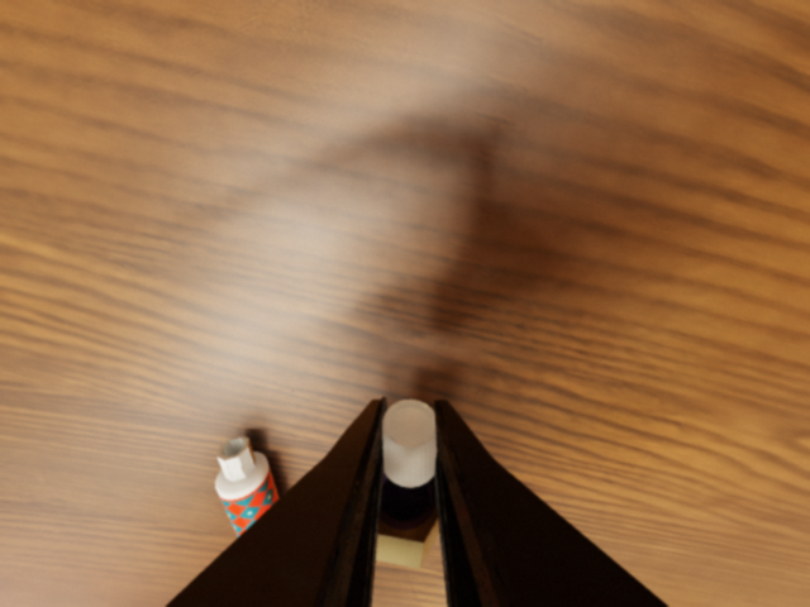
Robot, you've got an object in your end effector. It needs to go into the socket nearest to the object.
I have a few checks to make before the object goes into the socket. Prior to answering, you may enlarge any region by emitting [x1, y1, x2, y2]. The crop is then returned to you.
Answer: [290, 410, 470, 590]
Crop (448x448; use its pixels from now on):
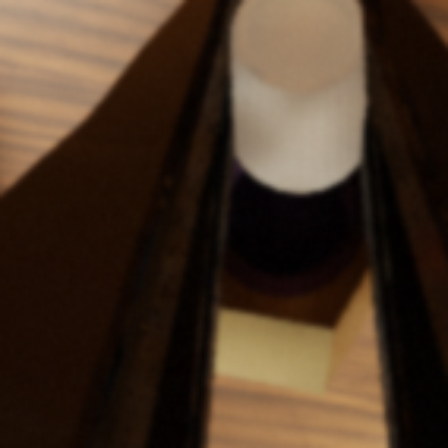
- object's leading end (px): [299, 118]
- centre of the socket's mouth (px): [284, 192]
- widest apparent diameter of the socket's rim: 153 px
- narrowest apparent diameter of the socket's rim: 137 px
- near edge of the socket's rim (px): [281, 275]
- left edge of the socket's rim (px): [216, 189]
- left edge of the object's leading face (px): [227, 115]
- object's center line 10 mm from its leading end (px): [299, 69]
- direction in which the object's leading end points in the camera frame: [0.00, 0.86, 0.50]
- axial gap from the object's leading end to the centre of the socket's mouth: 16.3 mm
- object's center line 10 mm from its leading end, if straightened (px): [300, 75]
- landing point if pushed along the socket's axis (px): [296, 177]
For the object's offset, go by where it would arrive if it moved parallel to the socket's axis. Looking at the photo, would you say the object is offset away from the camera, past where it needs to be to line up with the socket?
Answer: Yes
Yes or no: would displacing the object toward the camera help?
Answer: Yes
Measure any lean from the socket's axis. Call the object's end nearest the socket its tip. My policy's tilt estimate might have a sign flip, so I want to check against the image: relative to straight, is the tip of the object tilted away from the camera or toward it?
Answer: The tip is tilted toward the camera.
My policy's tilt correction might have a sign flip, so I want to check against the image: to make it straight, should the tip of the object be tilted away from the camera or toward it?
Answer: The tip should be tilted away from the camera.
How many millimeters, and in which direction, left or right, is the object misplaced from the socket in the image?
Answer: 1.6 mm, right
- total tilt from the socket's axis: 4.8°
